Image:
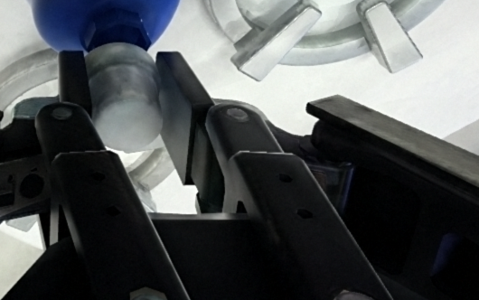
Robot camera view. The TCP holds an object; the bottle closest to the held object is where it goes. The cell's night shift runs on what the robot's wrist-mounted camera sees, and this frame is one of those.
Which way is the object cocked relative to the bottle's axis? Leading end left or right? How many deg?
right, 1°
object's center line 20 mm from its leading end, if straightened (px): [128, 123]
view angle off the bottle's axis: 39°
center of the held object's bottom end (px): [115, 76]
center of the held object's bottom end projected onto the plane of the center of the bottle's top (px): [112, 64]
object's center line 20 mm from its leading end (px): [126, 117]
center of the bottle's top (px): [119, 46]
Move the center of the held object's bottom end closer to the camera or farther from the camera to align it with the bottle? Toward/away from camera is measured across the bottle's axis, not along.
closer
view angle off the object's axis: 35°
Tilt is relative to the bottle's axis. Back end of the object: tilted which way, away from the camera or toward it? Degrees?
Toward the camera, 6°
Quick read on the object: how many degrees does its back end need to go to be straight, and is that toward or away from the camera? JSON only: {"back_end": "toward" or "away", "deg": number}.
{"back_end": "away", "deg": 6}
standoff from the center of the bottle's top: 5.5 mm
